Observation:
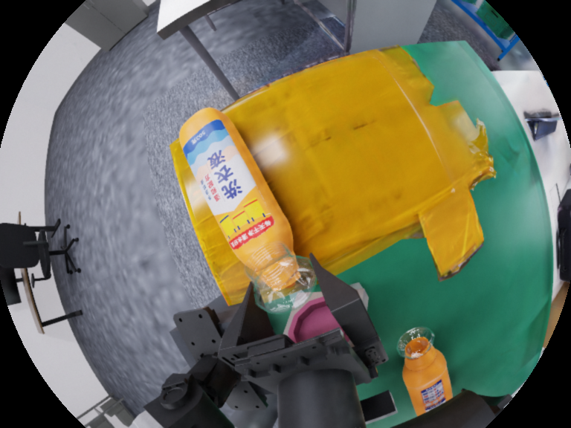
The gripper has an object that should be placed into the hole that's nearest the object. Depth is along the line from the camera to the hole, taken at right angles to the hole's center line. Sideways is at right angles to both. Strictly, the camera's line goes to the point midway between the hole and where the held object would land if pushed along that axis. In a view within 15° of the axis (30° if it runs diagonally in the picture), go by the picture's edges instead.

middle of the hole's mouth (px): [319, 326]
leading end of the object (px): [288, 287]
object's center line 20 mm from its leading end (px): [277, 274]
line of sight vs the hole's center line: 34°
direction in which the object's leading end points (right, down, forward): [0.47, 0.78, 0.41]
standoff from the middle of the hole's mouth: 65 mm
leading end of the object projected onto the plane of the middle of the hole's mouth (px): [316, 316]
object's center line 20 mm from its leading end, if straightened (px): [276, 275]
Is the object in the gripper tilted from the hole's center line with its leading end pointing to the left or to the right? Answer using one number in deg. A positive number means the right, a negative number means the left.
-3
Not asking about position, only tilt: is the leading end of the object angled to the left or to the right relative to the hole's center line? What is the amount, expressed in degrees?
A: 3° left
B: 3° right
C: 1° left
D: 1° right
A
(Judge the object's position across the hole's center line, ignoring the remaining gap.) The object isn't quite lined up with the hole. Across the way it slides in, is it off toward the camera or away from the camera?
away
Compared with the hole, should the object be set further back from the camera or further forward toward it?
Further forward
